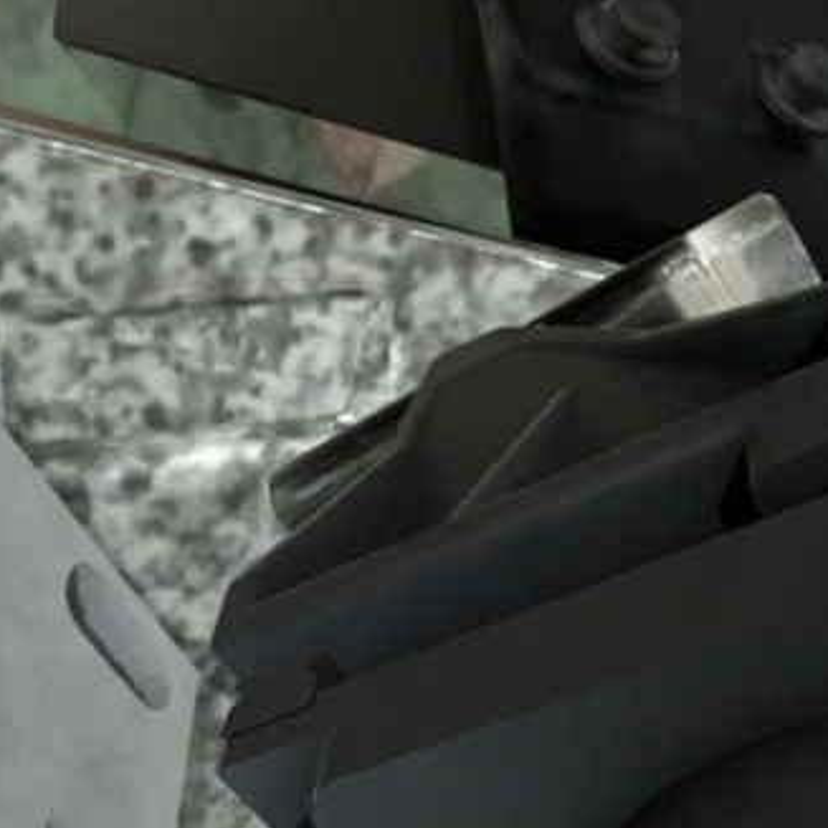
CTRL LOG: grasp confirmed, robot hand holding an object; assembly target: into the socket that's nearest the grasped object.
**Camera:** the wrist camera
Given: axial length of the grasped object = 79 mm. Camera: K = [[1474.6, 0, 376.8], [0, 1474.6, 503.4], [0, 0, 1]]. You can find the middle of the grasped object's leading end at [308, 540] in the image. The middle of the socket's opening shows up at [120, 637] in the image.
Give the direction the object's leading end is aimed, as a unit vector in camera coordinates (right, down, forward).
[-0.84, 0.47, 0.27]
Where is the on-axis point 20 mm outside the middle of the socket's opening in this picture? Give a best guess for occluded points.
[231, 587]
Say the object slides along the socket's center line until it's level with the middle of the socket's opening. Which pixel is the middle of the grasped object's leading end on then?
[109, 631]
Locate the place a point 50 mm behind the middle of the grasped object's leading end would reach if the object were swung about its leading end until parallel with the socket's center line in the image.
[625, 396]
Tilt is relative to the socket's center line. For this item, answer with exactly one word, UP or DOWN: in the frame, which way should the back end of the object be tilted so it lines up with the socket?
DOWN
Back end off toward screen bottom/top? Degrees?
Toward screen top, 5°
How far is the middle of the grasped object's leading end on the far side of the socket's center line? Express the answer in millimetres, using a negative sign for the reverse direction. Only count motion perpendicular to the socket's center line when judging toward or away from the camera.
-2.5
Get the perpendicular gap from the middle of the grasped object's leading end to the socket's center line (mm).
2.9 mm
